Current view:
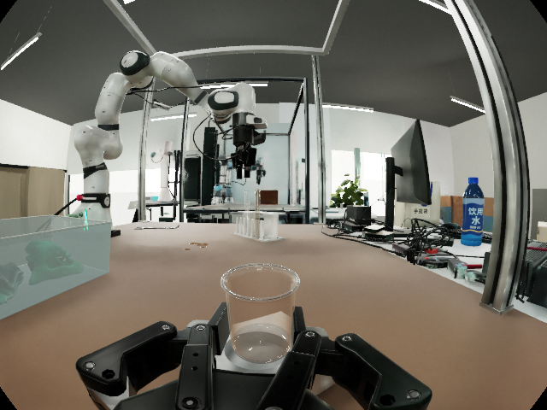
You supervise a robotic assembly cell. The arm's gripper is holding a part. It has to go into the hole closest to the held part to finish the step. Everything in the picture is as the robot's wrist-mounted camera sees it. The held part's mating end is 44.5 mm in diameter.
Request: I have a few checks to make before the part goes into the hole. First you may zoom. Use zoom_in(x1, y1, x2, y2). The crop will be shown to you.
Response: zoom_in(150, 240, 320, 410)
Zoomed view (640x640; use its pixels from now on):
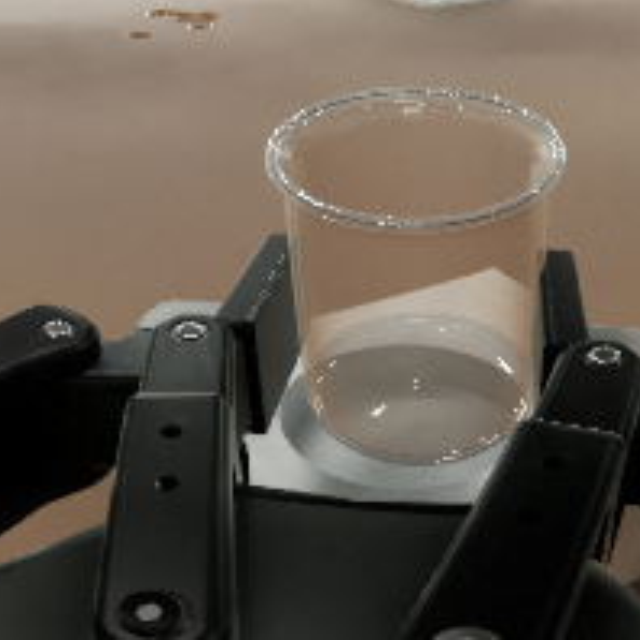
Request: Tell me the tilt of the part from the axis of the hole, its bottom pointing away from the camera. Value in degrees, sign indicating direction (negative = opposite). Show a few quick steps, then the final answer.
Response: If it were straight, the part would be seen about 53° from end-on
It's seen about 45° from end-on
Its tail end leans 53 - 45 = 8° closer to the camera, so its bottom points farther from the camera
Answer: 8
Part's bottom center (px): x=420, y=395
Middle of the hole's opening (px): x=404, y=409
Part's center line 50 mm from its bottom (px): x=415, y=188
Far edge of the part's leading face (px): x=418, y=330
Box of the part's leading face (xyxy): [314, 331, 527, 471]
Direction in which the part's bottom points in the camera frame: [-0.01, 0.99, 0.16]
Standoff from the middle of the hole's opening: 3.2 mm
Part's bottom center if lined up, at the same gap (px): x=404, y=396
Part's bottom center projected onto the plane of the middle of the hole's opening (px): x=420, y=407
